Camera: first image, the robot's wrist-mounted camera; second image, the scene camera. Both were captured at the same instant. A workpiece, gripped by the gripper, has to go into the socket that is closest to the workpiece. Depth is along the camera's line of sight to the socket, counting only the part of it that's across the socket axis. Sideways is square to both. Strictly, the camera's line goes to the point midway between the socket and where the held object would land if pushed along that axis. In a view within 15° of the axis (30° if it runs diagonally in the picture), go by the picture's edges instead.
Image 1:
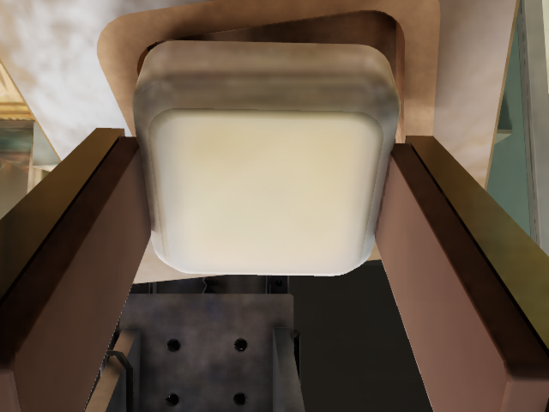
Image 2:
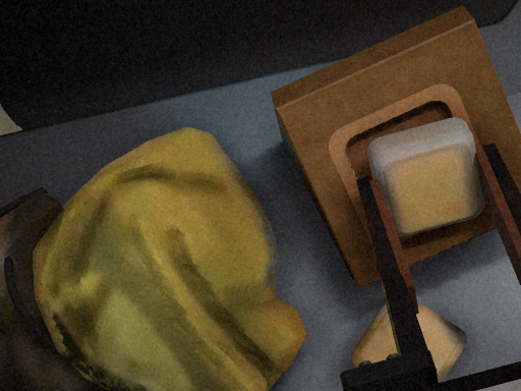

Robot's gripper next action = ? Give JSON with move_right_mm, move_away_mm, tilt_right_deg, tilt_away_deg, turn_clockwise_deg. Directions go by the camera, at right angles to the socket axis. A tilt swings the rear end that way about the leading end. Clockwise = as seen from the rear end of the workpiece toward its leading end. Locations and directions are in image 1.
{"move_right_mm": 2.6, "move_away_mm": 0.6, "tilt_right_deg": 1, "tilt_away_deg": 8, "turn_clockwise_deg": -11}
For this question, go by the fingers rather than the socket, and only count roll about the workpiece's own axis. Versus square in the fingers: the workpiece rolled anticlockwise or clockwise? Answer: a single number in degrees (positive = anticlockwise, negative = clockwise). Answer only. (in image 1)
-0.1
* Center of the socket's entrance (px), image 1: (281, 130)
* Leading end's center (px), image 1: (265, 144)
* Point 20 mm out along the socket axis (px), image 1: (285, 232)
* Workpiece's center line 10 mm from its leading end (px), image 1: (264, 187)
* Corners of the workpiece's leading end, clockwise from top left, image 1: (138, 34), (396, 42), (362, 229), (162, 224)
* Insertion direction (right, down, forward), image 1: [-0.01, -0.76, 0.65]
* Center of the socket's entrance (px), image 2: (413, 167)
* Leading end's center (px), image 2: (423, 170)
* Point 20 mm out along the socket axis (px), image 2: (423, 188)
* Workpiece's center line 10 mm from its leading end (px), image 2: (429, 184)
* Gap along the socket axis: 3.8 mm
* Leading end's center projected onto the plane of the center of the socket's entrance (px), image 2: (421, 166)
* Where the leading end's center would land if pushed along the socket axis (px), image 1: (265, 127)
